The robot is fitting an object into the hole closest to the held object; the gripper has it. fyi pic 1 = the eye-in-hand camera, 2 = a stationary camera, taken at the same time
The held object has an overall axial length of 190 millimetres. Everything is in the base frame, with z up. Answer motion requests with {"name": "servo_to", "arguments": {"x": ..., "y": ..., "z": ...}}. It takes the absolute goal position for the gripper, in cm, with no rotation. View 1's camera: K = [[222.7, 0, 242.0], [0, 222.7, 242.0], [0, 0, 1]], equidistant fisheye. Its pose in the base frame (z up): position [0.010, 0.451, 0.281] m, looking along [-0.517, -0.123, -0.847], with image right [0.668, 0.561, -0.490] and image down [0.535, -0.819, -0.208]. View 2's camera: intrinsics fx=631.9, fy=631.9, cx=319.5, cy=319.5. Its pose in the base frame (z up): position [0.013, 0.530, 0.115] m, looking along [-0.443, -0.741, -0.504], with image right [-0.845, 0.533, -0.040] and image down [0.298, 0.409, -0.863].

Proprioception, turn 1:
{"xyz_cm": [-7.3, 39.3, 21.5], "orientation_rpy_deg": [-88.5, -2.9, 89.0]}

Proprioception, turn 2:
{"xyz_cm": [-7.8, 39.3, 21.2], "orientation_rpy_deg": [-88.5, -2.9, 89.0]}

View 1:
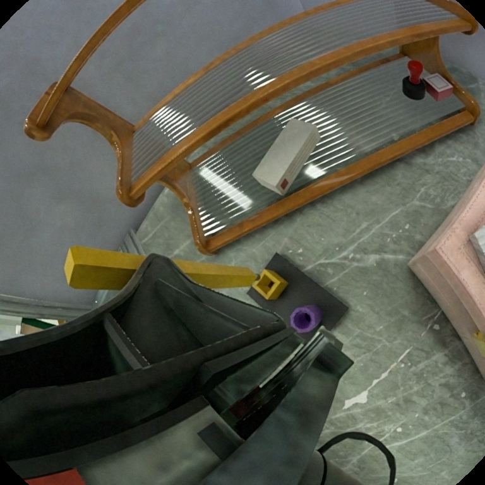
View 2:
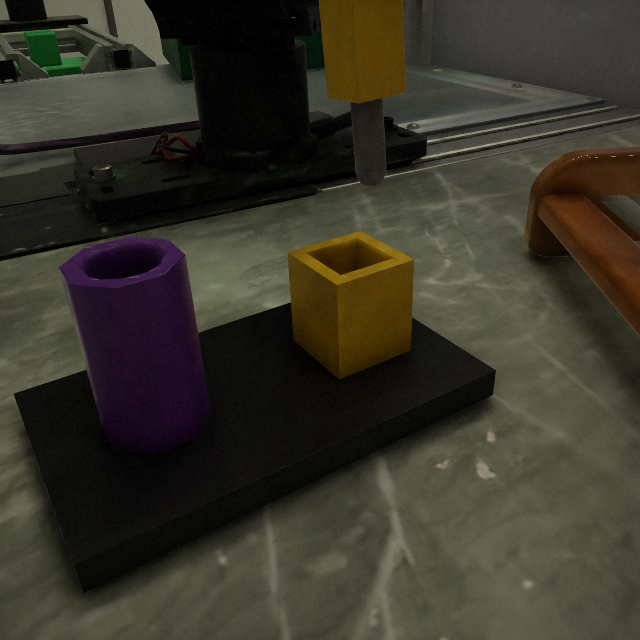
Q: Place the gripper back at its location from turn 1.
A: {"name": "servo_to", "arguments": {"x": -7.3, "y": 39.3, "z": 21.5}}
